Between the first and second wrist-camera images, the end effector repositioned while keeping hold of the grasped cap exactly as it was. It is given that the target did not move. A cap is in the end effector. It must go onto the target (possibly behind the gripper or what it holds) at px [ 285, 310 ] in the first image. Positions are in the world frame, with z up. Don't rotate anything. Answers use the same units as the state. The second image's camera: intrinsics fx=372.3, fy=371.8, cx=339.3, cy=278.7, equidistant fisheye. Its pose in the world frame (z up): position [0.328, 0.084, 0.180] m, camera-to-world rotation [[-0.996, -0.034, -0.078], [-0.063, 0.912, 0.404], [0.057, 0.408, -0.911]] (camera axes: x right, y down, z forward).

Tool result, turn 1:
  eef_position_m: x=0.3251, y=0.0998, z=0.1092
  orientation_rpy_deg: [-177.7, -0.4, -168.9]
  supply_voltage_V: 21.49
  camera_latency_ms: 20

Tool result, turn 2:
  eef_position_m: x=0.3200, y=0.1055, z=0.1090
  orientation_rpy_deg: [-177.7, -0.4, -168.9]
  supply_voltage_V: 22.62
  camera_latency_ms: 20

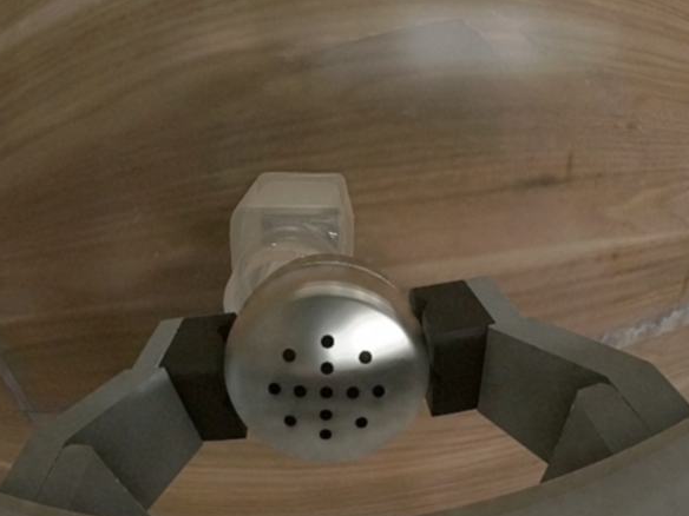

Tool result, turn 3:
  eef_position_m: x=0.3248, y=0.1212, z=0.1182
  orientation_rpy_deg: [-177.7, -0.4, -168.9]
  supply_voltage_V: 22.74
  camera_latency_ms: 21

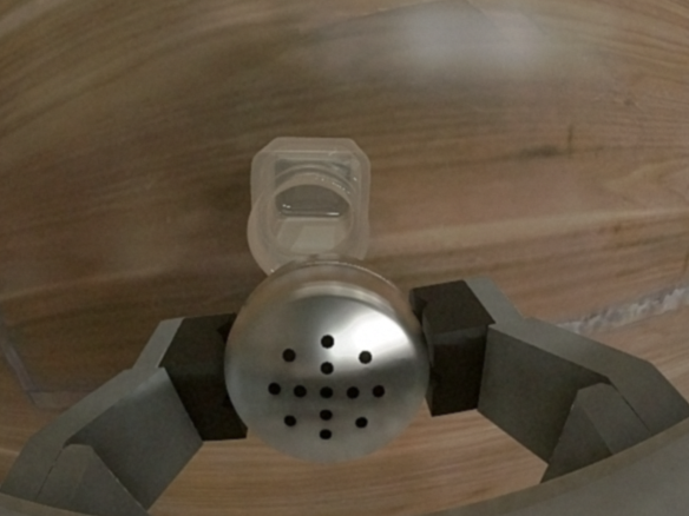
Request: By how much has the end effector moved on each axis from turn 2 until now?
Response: x=0.0048, y=0.0157, z=0.0092
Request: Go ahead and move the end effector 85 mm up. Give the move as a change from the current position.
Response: x=0.0000, y=0.0000, z=0.0850
